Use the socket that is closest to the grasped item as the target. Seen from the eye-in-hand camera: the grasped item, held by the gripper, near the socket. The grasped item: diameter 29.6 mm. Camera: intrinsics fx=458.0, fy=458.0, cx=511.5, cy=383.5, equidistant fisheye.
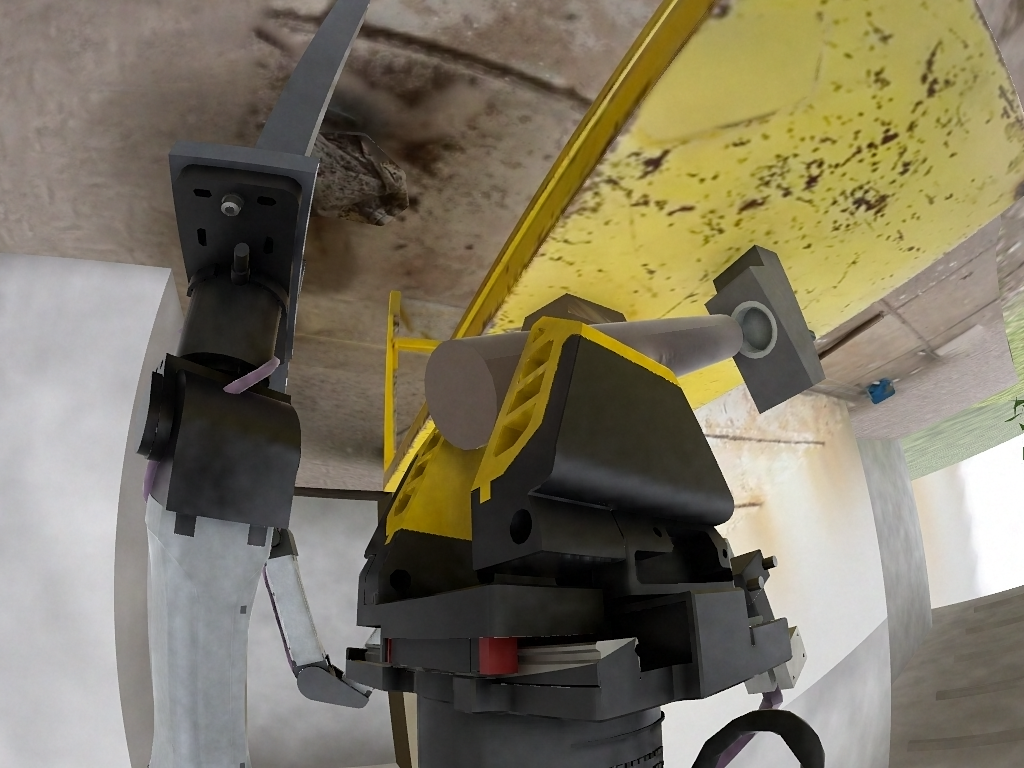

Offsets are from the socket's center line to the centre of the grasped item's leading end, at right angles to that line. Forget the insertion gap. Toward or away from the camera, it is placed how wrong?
Too far away from the camera

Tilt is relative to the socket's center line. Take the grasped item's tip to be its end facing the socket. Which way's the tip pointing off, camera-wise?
Away from the camera.

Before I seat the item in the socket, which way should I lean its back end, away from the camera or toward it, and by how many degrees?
Away from the camera, by 17 degrees.
